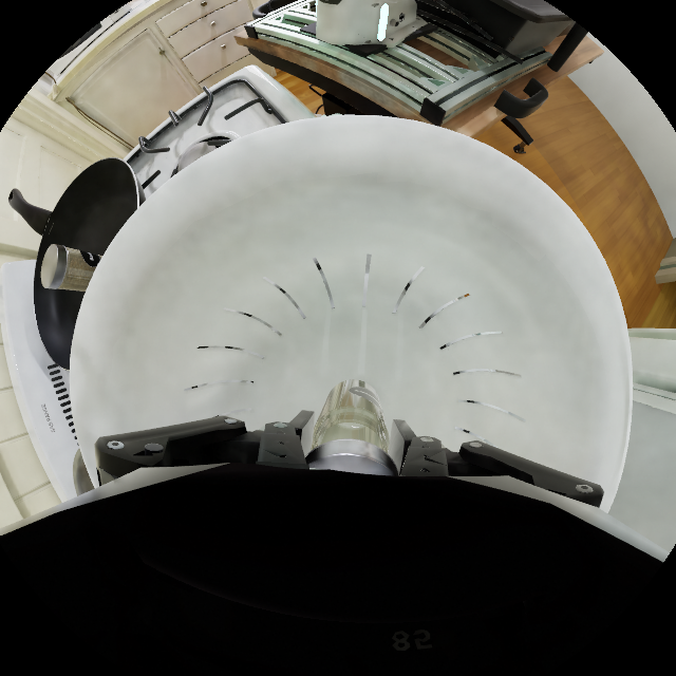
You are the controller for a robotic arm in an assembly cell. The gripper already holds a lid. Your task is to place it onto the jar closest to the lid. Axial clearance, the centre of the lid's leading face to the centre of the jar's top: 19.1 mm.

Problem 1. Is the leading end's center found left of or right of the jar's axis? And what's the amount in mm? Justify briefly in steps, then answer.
Leading end at [347, 482], jar at [349, 454]
Gap along the axis ≈ 19.1 mm
Pushed straight on, it lands at [349, 462]
Its miss has a component of 1.0 px right
Scale that way ≈ 2.01 px/mm
Offset = 1.0 / 2.01 = 0.5 mm
So: 0.5 mm right

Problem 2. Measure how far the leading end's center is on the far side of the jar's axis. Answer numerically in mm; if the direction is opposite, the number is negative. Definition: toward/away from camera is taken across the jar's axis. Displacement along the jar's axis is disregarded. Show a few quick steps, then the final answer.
Leading end at [347, 482], jar at [349, 454]
Gap along the axis ≈ 19.1 mm
Pushed straight on, it lands at [349, 462]
Its miss has a component of 7.6 px away from the camera
Scale that way ≈ 1.72 px/mm
Offset = 7.6 / 1.72 = 4.4 mm
So: 4.4

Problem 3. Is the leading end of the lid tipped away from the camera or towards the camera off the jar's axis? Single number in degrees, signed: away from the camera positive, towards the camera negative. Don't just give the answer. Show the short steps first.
If it were straight, the lid would be seen about 33° from end-on
It's seen about 34° from end-on
Its back end leans 34 - 33 = 1° away from the camera, so its leading end points towards the camera
So: -1

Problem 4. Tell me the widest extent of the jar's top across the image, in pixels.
78

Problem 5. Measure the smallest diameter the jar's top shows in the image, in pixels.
67

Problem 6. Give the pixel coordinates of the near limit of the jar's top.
[352, 418]

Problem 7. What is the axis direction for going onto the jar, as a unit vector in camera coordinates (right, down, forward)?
[0.08, -0.05, 1.00]

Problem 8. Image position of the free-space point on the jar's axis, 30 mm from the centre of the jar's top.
[346, 487]

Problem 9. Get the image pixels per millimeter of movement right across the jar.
2.0
